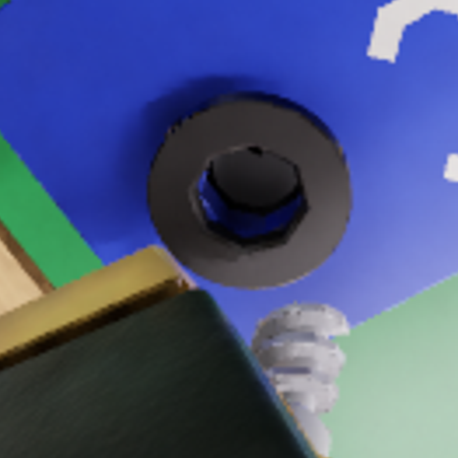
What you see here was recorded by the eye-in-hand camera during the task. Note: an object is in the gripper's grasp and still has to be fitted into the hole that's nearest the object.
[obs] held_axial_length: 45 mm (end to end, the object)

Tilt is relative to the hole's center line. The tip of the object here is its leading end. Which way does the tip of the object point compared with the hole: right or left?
Right
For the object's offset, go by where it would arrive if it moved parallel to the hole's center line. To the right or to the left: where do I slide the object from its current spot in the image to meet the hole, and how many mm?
To the left, 7.7 mm
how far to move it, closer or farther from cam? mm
closer, 9.8 mm
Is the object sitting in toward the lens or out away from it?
out
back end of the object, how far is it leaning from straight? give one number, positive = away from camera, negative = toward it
+10°
